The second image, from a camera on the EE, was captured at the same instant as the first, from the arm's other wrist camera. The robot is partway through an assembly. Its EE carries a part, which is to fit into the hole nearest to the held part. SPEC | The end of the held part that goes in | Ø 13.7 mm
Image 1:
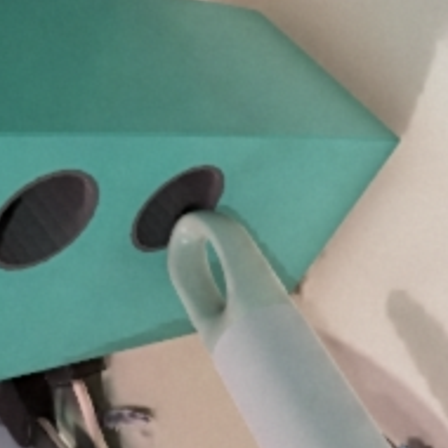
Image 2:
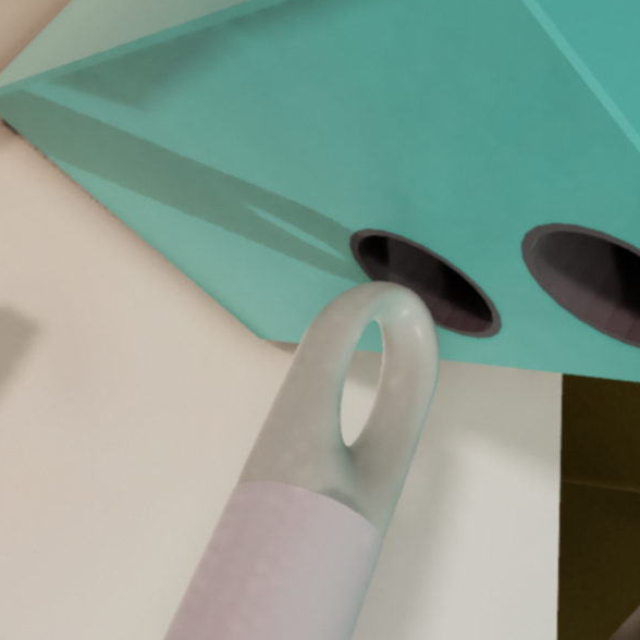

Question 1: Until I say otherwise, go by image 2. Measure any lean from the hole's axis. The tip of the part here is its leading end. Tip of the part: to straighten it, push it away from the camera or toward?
Toward
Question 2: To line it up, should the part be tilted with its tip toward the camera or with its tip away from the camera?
Tilt it 14° with its tip toward the camera.
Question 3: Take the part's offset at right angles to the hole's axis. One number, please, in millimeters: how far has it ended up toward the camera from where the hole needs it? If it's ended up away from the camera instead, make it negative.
-0.6 mm
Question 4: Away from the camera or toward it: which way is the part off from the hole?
away
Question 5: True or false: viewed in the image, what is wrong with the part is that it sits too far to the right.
False
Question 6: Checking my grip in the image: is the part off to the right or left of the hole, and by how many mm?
Left, 1.7 mm
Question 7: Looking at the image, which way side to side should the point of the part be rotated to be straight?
Right
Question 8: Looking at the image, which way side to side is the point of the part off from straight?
Left
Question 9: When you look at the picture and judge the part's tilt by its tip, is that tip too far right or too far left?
The tip is too far left.
